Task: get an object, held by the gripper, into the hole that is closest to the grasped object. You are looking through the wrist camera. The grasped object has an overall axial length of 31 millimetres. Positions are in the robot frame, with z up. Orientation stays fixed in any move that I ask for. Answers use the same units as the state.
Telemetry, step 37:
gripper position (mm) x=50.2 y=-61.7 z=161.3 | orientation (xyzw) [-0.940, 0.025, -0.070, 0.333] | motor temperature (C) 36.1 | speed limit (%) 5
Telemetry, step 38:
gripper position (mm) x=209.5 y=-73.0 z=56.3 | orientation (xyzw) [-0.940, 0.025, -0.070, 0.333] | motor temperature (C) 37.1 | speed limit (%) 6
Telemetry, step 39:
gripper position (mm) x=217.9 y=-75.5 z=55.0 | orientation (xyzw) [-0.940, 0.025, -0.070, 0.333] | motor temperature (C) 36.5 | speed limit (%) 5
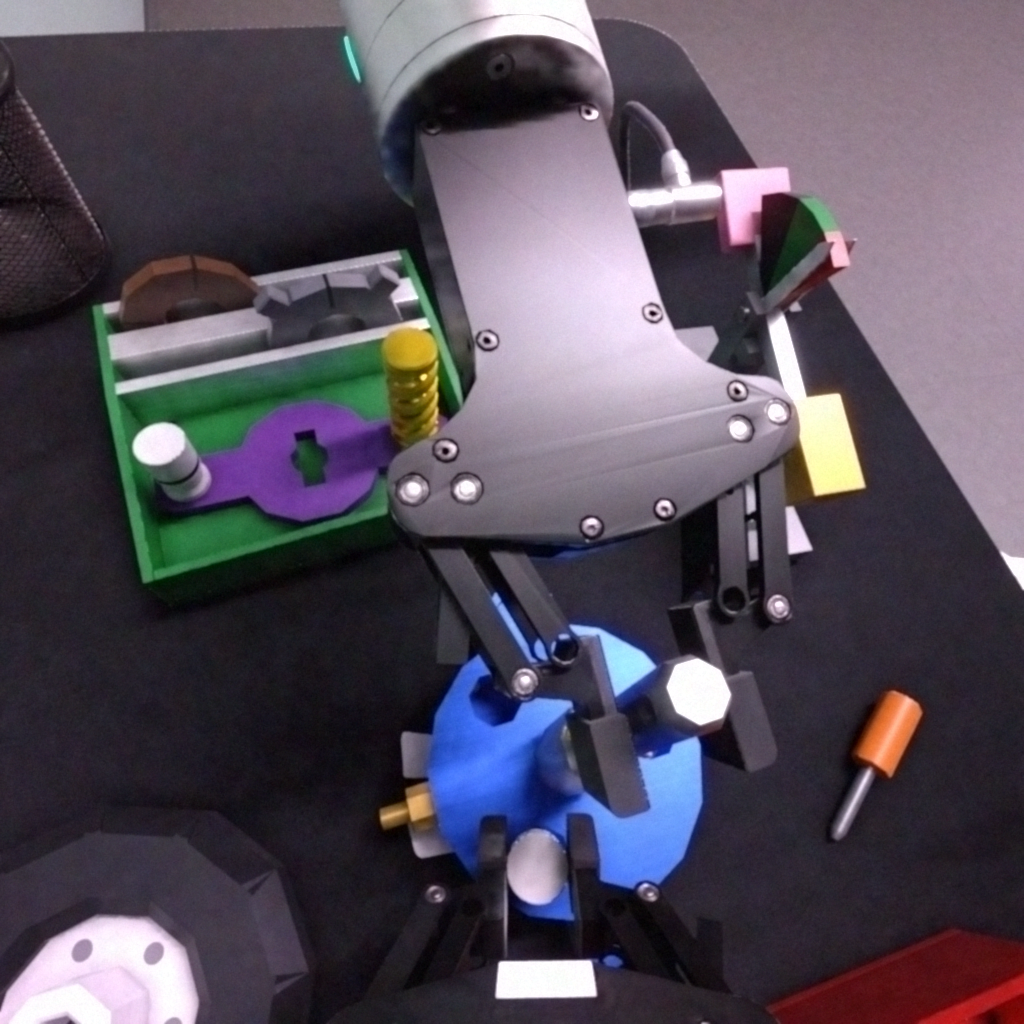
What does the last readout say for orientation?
[-0.940, 0.025, -0.070, 0.333]
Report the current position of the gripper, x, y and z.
x=217.9 y=-75.5 z=55.0
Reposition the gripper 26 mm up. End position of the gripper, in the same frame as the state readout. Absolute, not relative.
x=217.9 y=-75.5 z=81.0
